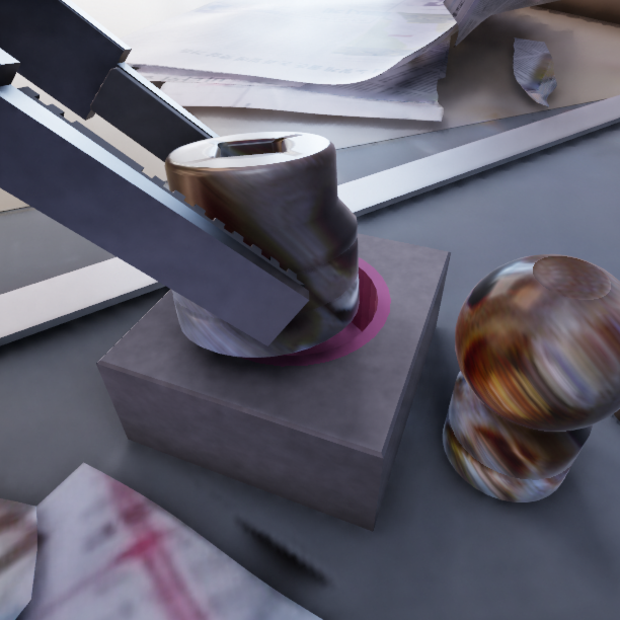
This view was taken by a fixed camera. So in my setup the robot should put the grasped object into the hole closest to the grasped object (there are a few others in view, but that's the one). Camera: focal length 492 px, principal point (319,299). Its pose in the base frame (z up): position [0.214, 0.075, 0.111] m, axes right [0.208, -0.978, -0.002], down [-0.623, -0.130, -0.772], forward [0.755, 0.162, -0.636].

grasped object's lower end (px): (270,307)
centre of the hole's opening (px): (294,295)
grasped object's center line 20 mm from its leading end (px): (260,229)
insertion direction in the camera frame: [0.00, 0.77, 0.64]
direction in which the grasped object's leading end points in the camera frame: [0.06, 0.87, 0.49]
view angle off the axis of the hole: 51°
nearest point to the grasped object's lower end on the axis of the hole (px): (293,279)
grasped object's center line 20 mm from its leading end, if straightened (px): (264,237)
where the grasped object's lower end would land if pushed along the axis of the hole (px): (271,324)

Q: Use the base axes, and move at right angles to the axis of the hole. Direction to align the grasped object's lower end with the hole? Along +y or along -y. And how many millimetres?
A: 2.7 mm -y

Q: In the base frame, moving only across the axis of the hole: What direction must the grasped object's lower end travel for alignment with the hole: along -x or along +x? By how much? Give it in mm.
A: 12.3 mm +x

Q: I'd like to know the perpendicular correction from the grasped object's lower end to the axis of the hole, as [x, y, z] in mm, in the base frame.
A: [12.3, -2.7, 0.0]

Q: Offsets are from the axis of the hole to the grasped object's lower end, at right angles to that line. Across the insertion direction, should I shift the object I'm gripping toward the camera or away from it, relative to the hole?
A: I should shift it away from the camera.

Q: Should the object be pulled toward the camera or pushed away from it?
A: pushed

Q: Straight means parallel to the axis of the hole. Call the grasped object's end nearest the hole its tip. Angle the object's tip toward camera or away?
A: away

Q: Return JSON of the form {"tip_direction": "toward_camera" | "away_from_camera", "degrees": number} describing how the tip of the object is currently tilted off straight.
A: {"tip_direction": "toward_camera", "degrees": 11}

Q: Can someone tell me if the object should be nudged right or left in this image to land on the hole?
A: It should be nudged right.

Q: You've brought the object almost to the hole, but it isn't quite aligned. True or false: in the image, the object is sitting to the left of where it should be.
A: True

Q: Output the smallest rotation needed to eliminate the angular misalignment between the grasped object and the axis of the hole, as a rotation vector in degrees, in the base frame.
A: [5, -9, 0]
